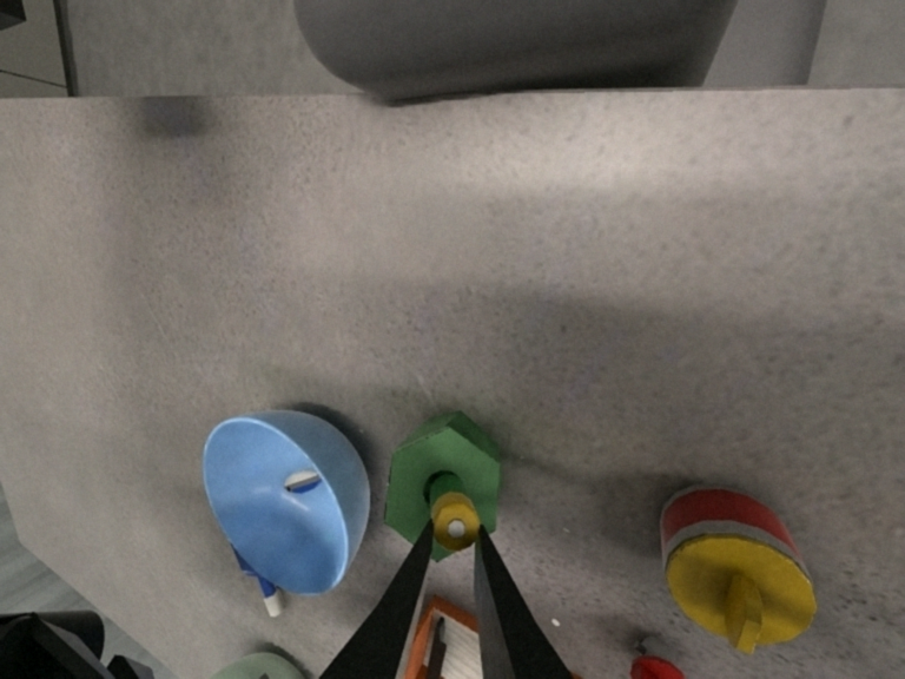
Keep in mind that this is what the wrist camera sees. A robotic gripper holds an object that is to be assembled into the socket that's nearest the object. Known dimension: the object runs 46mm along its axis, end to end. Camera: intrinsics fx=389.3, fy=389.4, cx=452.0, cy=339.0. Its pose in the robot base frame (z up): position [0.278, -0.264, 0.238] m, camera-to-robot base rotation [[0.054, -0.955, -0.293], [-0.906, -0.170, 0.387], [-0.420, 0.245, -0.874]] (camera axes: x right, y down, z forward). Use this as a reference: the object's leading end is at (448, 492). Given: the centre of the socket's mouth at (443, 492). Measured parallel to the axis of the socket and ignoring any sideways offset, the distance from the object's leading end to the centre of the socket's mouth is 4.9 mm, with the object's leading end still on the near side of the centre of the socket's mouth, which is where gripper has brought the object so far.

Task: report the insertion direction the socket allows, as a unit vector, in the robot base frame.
[-0.50, 0.46, -0.74]
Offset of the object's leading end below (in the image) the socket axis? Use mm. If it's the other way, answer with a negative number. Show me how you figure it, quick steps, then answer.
Leading end at (448, 492), socket at (443, 492)
Gap along the axis ≈ 4.9 mm
Pushed straight in, it lands at (446, 490)
Its miss has a component of 1.2 px up in the image
Scale that way ≈ 2.26 px/mm
Offset = 1.2 / 2.26 = 0.5 mm
So: -0.5
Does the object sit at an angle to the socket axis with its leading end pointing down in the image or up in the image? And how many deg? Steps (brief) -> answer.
Leading end at (448, 492)
30 mm back along its center line: (453, 513)
If it were straight, that would be at (457, 505)
The difference has a component of 8.5 px down in the image
At about 2.81 px/mm, that's 8.5 / 2.81 = 3.0 mm
Its tail end leans asin(3.0 / 30) = 6° that way, so its leading end points up in the image
So: up, 6 degrees
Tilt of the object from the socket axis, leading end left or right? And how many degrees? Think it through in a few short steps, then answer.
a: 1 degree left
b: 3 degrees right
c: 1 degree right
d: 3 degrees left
Leading end at (448, 492)
30 mm back along its center line: (453, 513)
If it were straight, that would be at (457, 505)
The difference has a component of 4.3 px left
At about 2.59 px/mm, that's 4.3 / 2.59 = 1.7 mm
Its tail end leans asin(1.7 / 30) = 3° that way, so its leading end points right
So: b
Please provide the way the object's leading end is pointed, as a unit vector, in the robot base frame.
[-0.41, 0.43, -0.80]
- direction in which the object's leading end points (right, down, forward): [-0.07, 0.12, 0.99]
